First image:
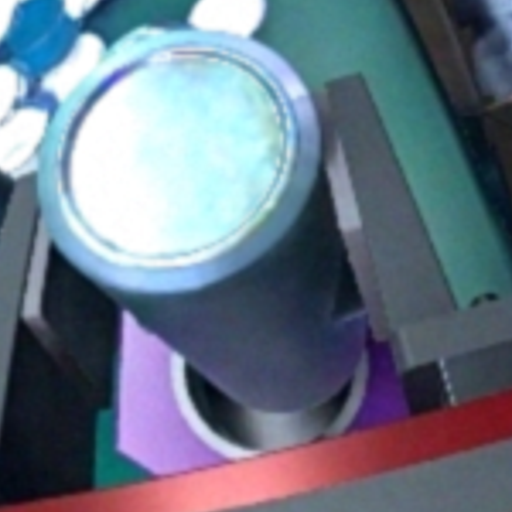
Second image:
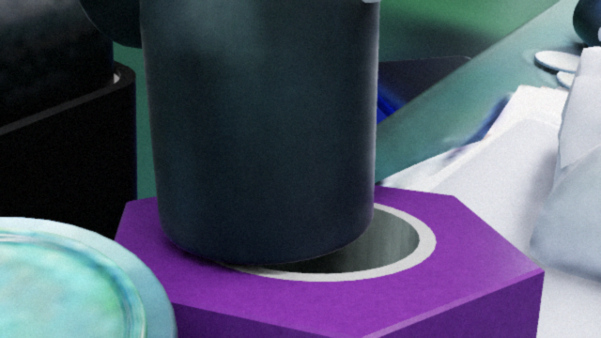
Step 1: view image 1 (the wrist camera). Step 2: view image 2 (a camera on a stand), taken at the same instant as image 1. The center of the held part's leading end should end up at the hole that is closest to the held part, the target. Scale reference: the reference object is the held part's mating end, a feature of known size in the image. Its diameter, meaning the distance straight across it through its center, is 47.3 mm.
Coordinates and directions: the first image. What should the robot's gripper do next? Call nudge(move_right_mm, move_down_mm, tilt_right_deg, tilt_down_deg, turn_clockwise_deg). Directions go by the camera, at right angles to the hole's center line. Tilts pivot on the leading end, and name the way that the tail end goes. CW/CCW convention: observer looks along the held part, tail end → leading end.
nudge(-4.4, 9.5, 4, 6, 0)
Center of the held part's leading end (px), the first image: [282, 331]
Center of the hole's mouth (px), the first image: [268, 366]
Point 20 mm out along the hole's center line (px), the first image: [260, 358]
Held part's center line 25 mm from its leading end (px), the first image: [266, 305]
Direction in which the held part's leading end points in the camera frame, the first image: [0.13, 0.36, 0.92]
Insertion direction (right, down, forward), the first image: [0.06, 0.26, 0.96]
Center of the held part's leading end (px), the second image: [267, 216]
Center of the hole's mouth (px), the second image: [311, 230]
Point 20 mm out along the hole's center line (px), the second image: [314, 145]
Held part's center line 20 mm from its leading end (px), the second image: [264, 131]
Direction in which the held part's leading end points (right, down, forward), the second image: [0.01, 0.93, 0.38]
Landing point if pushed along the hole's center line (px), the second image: [266, 233]
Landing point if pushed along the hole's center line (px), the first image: [283, 333]
